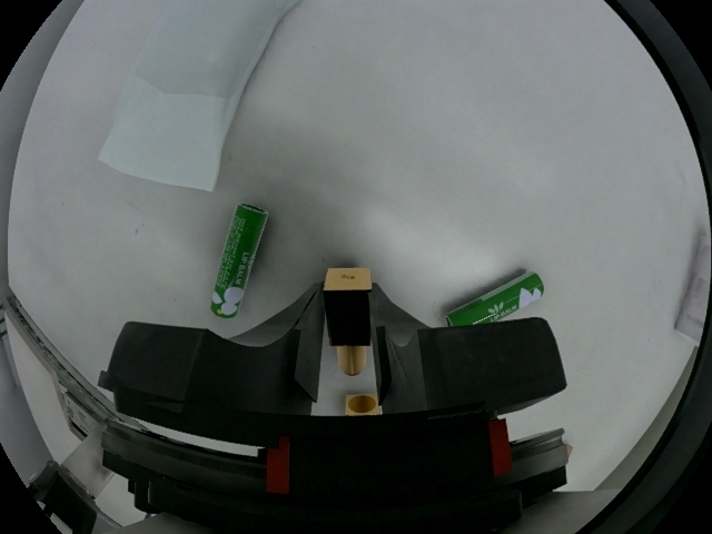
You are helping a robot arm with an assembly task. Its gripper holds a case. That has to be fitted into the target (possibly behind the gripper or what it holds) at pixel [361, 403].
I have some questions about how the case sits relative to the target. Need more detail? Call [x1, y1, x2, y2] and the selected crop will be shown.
[270, 280, 450, 460]
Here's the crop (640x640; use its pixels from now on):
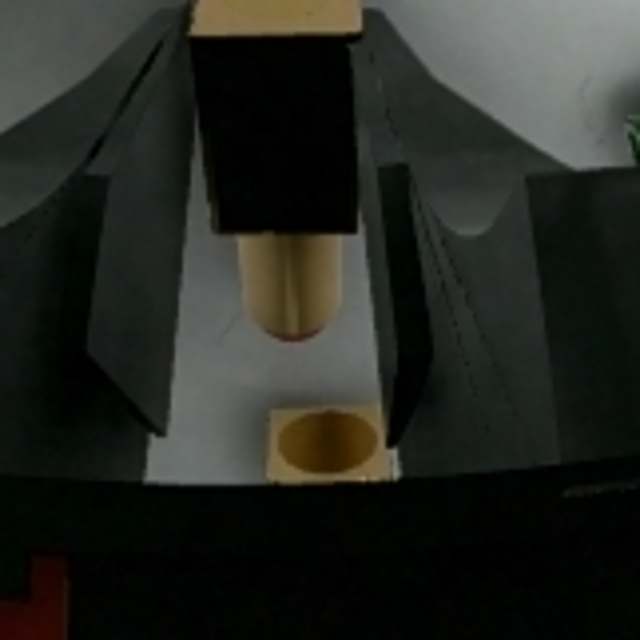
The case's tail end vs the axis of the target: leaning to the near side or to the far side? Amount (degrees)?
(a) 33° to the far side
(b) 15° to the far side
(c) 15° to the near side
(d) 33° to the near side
c
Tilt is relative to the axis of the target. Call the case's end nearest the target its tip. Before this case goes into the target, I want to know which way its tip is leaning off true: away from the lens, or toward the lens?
Away from the lens
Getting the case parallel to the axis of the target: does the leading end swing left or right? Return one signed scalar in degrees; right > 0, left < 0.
+1
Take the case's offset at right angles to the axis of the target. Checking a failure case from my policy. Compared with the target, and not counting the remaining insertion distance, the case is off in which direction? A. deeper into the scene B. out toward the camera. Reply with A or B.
A
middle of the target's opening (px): (327, 441)
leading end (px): (293, 318)
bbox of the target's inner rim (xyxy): [277, 410, 378, 474]
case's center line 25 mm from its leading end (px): (288, 218)
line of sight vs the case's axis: 42°
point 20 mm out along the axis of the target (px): (323, 359)
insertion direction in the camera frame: [0.05, 0.98, 0.21]
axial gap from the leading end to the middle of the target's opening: 27 mm
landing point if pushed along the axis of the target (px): (300, 432)
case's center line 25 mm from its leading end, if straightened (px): (286, 197)
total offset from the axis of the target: 6 mm
